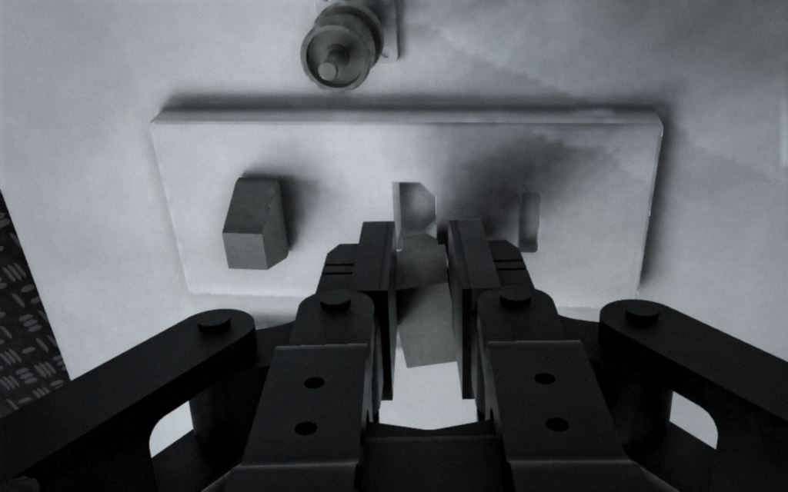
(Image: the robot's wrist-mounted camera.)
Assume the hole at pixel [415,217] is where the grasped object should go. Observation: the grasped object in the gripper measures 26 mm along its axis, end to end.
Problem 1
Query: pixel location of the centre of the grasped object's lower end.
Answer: [424, 263]
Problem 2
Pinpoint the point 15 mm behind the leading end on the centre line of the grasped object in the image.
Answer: [425, 298]
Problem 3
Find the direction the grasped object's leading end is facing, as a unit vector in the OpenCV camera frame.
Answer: [0.02, -0.51, 0.86]
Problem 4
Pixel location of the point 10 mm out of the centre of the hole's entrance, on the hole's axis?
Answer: [410, 238]
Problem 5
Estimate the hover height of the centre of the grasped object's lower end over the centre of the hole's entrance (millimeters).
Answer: 3.1 mm
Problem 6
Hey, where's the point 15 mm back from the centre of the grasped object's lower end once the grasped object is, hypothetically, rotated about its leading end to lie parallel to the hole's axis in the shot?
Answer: [418, 299]
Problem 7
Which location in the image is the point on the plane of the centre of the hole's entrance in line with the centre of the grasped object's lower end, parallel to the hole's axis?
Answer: [425, 256]
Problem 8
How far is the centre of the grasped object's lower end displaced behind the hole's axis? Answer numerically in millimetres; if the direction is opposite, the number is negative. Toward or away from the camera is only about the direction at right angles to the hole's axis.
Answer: 10.6
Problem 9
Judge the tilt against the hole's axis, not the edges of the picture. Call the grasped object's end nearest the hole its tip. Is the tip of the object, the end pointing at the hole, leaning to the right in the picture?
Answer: No
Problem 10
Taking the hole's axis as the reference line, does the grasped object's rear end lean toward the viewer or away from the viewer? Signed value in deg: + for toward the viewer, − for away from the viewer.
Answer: 2.6
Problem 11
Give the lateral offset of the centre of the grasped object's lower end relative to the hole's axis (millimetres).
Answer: 11.4 mm
